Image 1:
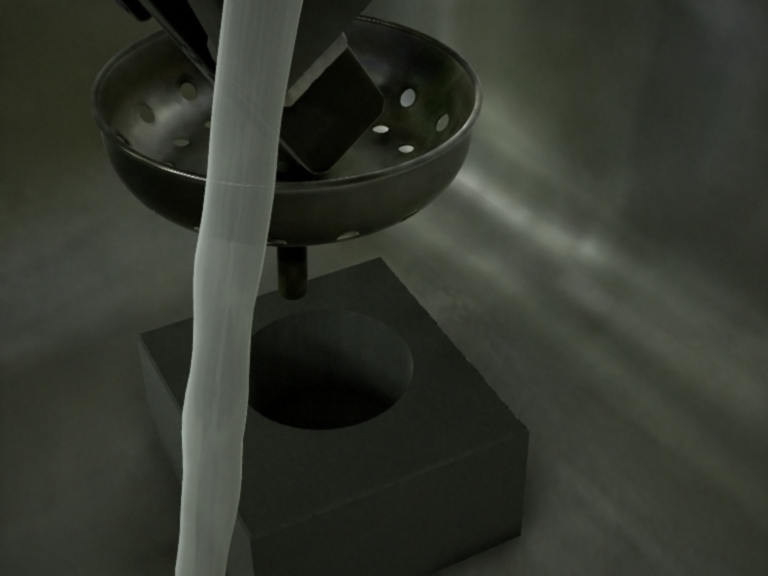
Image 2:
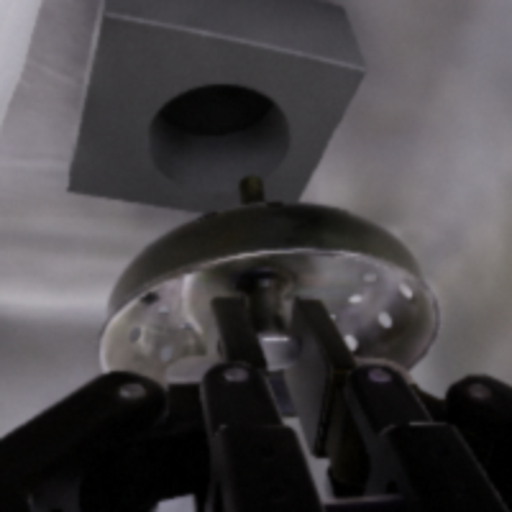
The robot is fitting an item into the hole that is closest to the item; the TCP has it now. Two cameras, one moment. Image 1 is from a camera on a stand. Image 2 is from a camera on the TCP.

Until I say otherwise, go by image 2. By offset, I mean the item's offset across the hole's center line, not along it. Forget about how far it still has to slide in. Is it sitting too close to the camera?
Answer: Yes
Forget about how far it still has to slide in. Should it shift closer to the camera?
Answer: No
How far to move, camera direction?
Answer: 1 mm away from the camera.
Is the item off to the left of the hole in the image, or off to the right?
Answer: It's off to the right.
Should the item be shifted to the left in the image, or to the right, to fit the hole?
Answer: It should be shifted to the left.
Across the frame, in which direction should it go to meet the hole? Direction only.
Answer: left
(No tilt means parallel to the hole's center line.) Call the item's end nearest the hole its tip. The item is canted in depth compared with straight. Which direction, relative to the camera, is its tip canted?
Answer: Toward the camera
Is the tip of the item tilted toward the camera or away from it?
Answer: toward
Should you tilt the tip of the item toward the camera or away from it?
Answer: away
